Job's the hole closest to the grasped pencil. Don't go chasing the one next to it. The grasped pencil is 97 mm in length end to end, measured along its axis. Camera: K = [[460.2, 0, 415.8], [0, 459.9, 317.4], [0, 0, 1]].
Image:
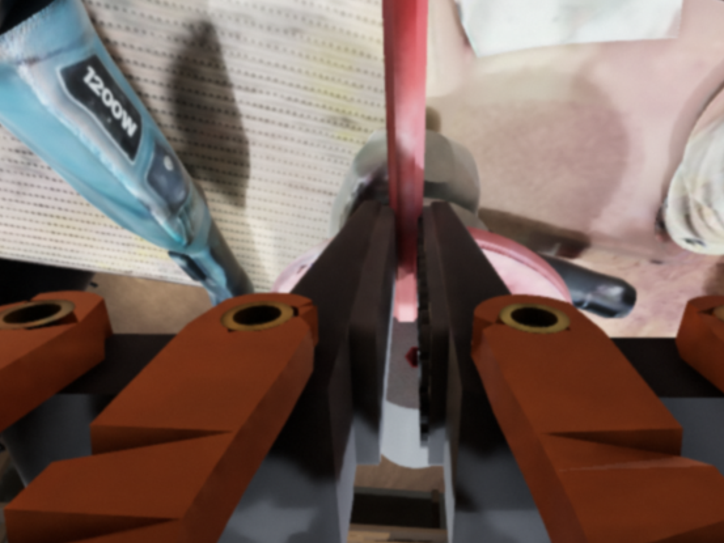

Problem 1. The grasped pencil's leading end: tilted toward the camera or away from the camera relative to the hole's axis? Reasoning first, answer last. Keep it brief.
If it were straight, the grasped pencil would be seen about 39° from end-on
It's seen about 44° from end-on
Its rear end leans 44 - 39 = 5° away from the camera, so its leading end points toward the camera
Answer: Toward

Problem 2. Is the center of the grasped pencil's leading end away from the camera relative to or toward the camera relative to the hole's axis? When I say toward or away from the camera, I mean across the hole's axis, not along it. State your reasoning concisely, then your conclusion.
Leading end at x=406, y=313, hole at x=419, y=357
Gap along the axis ≈ 33.4 mm
Pushed straight in, it lands at x=406, y=375
Its miss has a component of 18.4 px toward the camera
Scale that way ≈ 2.5 px/mm
Offset = 18.4 / 2.5 = 7.4 mm
Answer: Toward

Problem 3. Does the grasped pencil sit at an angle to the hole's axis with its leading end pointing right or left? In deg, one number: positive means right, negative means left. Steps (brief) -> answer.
Leading end at x=406, y=313
50 mm back along its center line: x=405, y=138
If it were straight, that would be at x=407, y=151
The difference has a component of 2.0 px left
At about 5.1 px/mm, that's 2.0 / 5.1 = 0.4 mm
Its rear end leans asin(0.4 / 50) = 0° that way
Answer: 0

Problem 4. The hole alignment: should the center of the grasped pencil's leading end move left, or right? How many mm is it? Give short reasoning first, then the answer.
Leading end at x=406, y=313, hole at x=419, y=357
Gap along the axis ≈ 33.4 mm
Pushed straight in, it lands at x=406, y=375
Its miss has a component of 12.3 px left
Scale that way ≈ 2.94 px/mm
Offset = 12.3 / 2.94 = 4.2 mm
Answer: Right, 4.2 mm
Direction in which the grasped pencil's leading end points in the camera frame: [-0.01, 0.69, 0.72]
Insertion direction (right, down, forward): [-0.02, 0.61, 0.79]
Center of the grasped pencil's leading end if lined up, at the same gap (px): x=421, y=293
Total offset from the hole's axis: 8.5 mm
